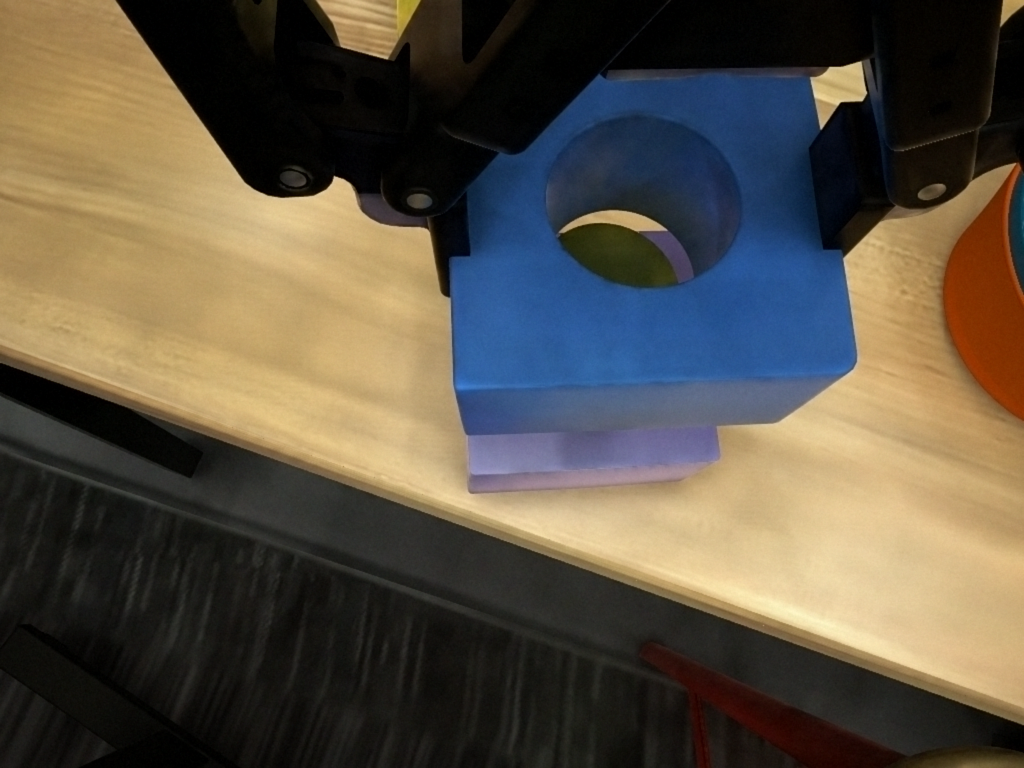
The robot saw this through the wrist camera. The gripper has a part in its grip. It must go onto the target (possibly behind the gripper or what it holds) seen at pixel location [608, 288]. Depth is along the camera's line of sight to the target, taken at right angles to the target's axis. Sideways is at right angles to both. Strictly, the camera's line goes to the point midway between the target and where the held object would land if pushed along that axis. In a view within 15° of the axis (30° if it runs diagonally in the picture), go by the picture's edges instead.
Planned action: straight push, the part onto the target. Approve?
No. Swing the part's rear end 3.5 deg right, pivoting on its bottom. Shift the part 1.7 mm away from the camera. Then guide it straight on.
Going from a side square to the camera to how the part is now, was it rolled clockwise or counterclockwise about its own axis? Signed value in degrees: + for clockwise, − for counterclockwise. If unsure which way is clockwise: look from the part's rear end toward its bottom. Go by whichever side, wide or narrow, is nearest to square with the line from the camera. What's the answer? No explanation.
-22.1
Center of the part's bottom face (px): (614, 279)
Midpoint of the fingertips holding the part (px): (619, 269)
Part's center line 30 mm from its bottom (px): (635, 218)
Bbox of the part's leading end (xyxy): [456, 141, 790, 436]
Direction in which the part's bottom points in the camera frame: [-0.01, 0.28, 0.96]
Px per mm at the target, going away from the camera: 3.5
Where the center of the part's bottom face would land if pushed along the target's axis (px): (607, 293)
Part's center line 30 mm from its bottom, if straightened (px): (645, 218)
